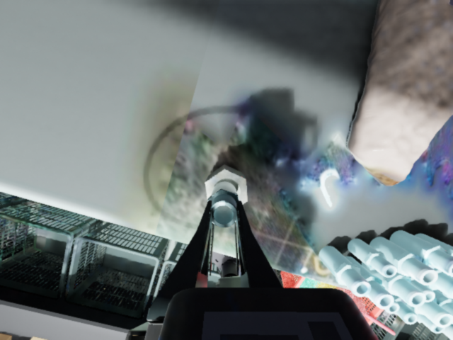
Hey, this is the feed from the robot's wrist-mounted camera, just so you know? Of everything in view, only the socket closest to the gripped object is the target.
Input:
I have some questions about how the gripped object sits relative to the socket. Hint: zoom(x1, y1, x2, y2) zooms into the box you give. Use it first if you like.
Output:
zoom(190, 140, 290, 240)
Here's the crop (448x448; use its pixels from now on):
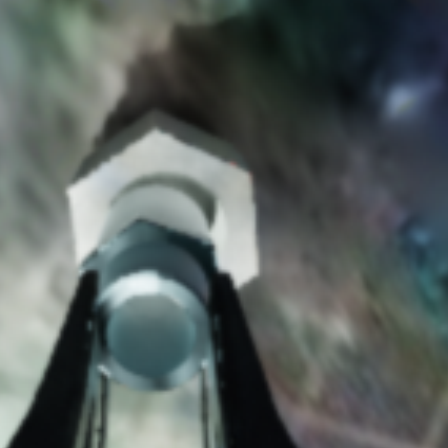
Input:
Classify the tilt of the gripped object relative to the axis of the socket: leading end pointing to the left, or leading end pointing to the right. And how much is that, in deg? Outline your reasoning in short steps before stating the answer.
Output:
Leading end at [155, 237]
50 mm back along its center line: [152, 311]
If it were straight, that would be at [156, 313]
The difference has a component of 4.5 px to the left
At about 4.69 px/mm, that's 4.5 / 4.69 = 1.0 mm
Its rear end leans asin(1.0 / 50) = 1° that way, so its leading end points to the right
So: 1° right
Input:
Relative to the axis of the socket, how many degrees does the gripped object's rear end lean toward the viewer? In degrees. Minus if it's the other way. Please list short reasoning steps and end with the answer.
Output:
If it were straight, the gripped object would be seen about 19° from end-on
It's seen about 18° from end-on
Its rear end leans 19 - 18 = 1° toward the viewer, so its leading end points away from the viewer
So: 1
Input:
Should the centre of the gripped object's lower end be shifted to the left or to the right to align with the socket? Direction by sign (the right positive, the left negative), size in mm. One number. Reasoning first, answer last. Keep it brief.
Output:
Leading end at [155, 237], socket at [164, 232]
Gap along the axis ≈ 0.6 mm
Pushed straight in, it lands at [155, 237]
Its miss has a component of 9.5 px to the left
Scale that way ≈ 3.43 px/mm
Offset = 9.5 / 3.43 = 2.8 mm
So: 2.8
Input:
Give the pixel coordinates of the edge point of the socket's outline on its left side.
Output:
[102, 235]
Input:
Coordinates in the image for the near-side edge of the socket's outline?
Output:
[162, 171]
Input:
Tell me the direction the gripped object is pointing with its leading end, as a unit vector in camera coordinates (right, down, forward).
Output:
[0.00, -0.15, 0.99]
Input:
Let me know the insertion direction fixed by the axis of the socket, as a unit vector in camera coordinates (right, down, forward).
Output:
[-0.02, -0.16, 0.99]
